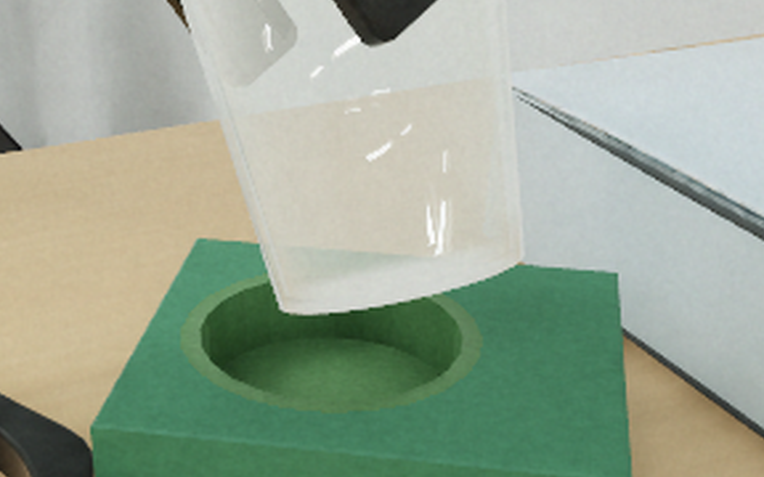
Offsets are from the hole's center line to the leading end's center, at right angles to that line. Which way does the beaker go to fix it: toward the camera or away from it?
Away from the camera, 4.5 mm.

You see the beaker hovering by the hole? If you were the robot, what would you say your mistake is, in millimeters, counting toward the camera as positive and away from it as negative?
+4.5 mm

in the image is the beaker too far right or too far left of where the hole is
too far right

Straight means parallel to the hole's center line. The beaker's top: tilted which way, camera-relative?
Away from the camera.

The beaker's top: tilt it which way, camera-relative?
Toward the camera.

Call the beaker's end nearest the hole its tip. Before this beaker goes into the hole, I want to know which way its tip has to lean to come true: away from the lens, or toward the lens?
Away from the lens

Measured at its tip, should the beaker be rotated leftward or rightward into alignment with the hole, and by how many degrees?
Leftward, 14°
